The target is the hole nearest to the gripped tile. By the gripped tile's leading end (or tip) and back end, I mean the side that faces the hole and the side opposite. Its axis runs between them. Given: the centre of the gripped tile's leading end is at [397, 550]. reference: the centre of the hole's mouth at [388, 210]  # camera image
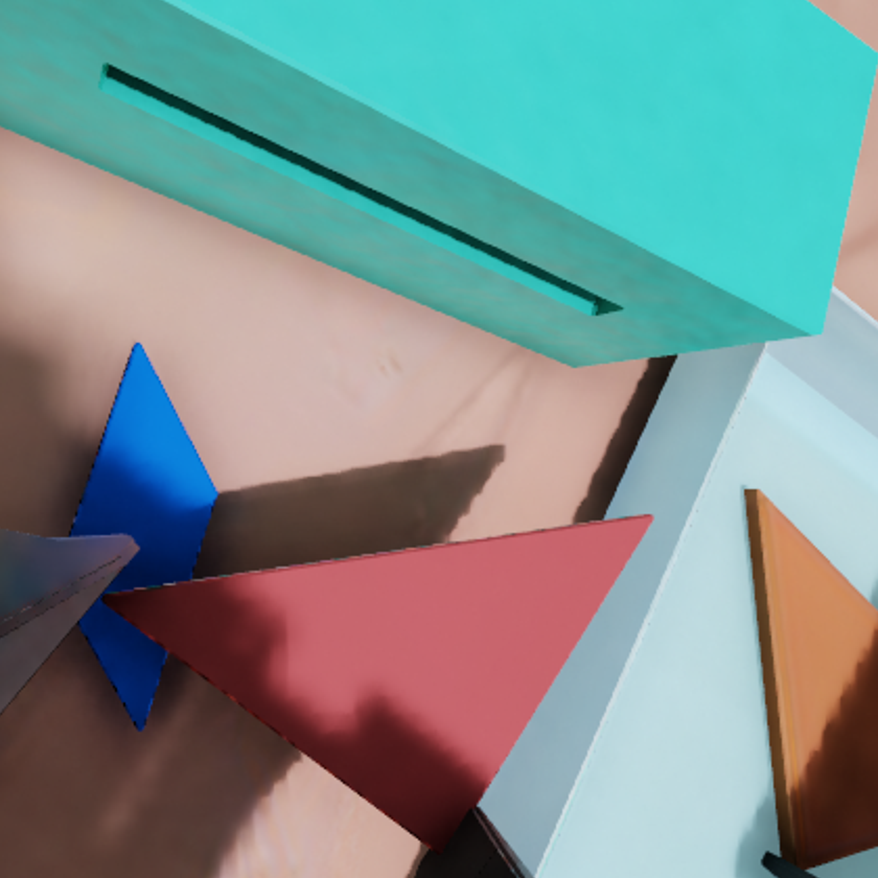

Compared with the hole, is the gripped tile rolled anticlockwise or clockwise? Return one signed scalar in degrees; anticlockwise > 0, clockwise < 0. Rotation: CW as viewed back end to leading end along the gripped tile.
10.6

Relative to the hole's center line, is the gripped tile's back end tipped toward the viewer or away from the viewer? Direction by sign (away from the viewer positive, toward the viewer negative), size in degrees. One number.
1.2

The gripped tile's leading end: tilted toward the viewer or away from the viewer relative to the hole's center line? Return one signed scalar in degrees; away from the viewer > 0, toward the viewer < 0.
-1.2

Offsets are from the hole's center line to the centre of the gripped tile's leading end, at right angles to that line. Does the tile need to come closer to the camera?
Yes.

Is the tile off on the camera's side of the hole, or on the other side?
the other side

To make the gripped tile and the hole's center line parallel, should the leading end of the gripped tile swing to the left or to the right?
right

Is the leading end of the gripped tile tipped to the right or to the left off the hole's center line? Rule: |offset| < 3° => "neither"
left

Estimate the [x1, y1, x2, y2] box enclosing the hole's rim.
[97, 61, 626, 316]

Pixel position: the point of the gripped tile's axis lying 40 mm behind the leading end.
[436, 830]

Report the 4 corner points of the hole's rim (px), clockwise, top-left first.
[103, 61], [626, 309], [592, 316], [97, 89]

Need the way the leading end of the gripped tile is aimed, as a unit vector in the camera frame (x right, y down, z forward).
[-0.13, -0.98, 0.12]

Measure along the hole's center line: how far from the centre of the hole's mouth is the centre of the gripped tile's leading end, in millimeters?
50 mm

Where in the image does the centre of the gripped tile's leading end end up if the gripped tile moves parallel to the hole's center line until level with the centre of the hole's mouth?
[481, 243]
